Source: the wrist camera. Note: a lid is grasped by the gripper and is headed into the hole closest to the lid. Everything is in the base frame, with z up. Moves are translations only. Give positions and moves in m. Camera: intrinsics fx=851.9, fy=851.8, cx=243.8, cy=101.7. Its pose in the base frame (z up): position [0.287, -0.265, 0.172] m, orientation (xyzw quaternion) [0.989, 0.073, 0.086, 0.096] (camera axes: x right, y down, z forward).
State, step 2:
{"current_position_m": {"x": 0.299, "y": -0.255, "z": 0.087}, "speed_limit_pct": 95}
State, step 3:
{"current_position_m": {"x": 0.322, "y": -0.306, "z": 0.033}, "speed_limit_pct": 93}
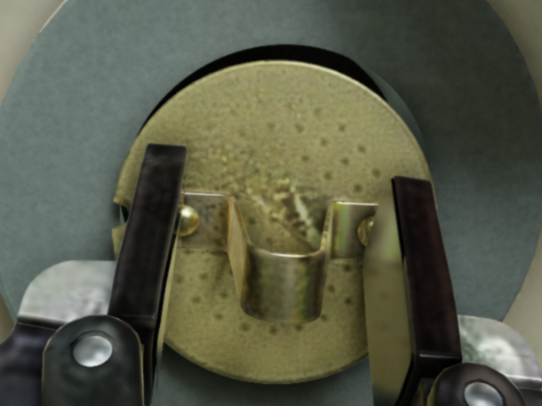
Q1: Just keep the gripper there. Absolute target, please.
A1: {"x": 0.322, "y": -0.306, "z": 0.033}

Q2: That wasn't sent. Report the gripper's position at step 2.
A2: {"x": 0.299, "y": -0.255, "z": 0.087}

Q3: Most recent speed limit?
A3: 93%

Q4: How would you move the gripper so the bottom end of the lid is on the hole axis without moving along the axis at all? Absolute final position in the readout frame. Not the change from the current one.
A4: {"x": 0.324, "y": -0.304, "z": 0.033}
